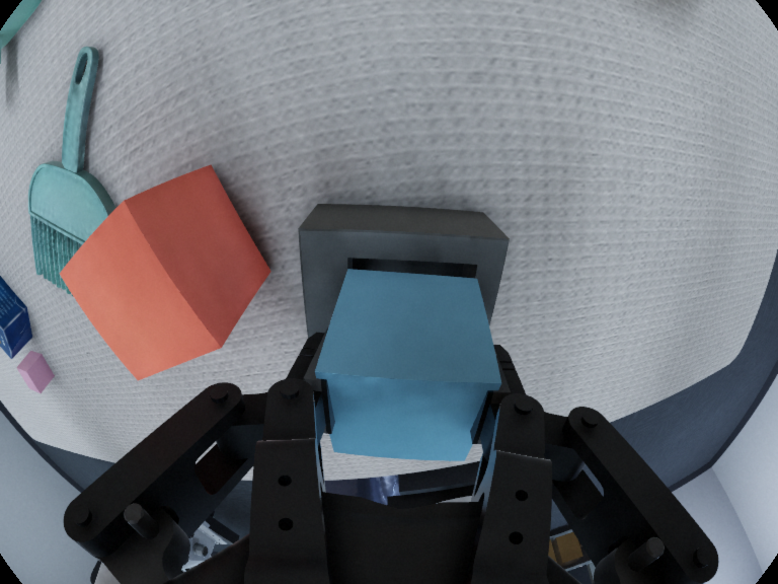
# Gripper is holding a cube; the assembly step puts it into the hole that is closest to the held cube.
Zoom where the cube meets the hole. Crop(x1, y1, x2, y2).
crop(240, 190, 500, 450)
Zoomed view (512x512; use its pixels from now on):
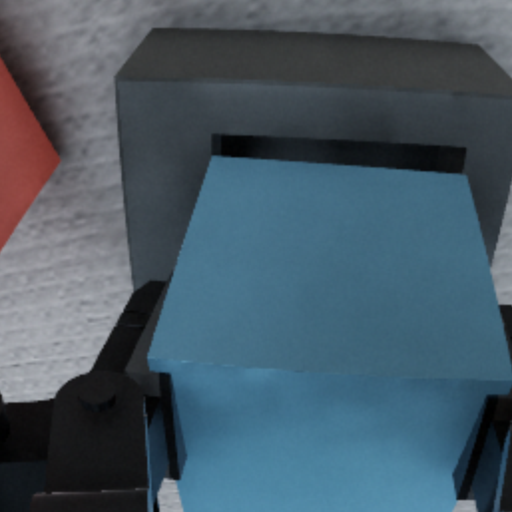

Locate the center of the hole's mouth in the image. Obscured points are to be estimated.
[331, 249]

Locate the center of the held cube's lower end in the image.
[331, 262]

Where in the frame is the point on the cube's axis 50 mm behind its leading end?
[320, 465]

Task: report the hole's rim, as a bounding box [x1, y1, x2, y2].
[211, 133, 467, 340]

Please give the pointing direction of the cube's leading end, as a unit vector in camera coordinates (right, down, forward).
[0.08, -0.59, 0.81]

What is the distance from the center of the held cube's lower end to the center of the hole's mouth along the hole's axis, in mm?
6 mm

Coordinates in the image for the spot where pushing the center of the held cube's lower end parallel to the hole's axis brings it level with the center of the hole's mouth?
[329, 246]

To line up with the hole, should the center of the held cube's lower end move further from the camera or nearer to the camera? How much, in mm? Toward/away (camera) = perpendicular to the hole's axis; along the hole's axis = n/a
further, 1 mm

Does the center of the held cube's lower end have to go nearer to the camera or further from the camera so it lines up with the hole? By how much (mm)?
further, 1 mm

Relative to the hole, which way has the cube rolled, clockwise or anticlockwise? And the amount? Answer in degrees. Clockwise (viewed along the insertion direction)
anticlockwise, 1°

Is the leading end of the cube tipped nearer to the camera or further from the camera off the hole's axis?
nearer

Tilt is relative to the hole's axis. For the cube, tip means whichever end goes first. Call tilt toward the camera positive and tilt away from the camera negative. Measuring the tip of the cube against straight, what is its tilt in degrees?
+6°

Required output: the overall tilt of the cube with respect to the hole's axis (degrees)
8°
